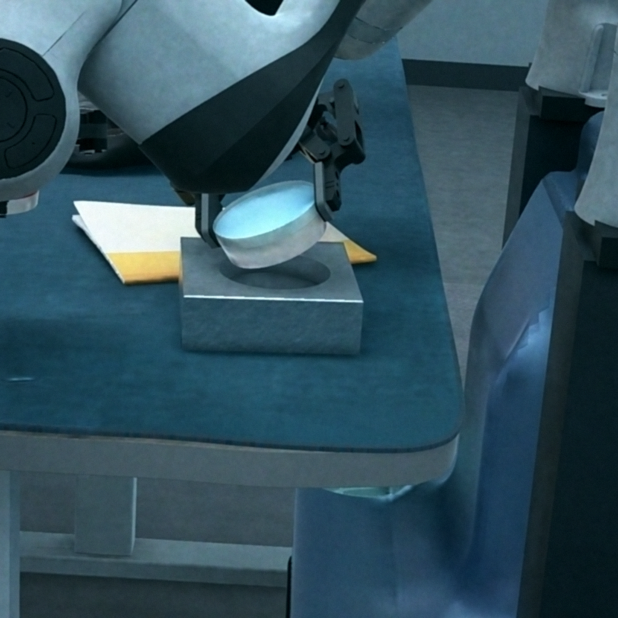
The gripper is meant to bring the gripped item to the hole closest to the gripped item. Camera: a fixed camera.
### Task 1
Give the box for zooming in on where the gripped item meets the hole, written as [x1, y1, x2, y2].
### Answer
[140, 190, 360, 410]
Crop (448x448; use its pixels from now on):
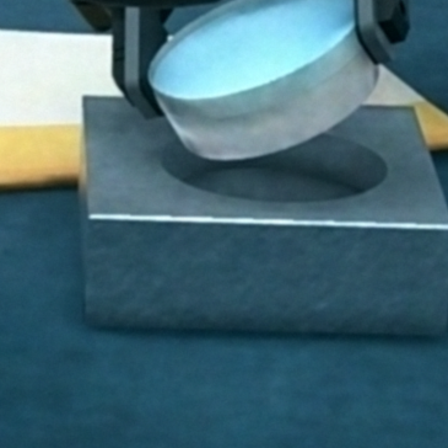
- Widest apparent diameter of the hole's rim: 229 px
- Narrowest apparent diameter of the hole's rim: 75 px
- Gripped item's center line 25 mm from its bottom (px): (256, 42)
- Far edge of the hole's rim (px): (276, 126)
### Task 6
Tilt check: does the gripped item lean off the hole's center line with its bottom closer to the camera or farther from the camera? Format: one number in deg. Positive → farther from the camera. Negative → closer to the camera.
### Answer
8.0
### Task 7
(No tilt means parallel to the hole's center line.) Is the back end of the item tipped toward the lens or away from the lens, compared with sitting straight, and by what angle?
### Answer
Toward the lens, 8.0°
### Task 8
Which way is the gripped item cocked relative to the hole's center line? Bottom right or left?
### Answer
Right
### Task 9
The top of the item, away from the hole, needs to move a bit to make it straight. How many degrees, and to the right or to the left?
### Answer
22.8° to the right
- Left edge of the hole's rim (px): (159, 156)
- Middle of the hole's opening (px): (273, 163)
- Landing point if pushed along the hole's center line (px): (277, 163)
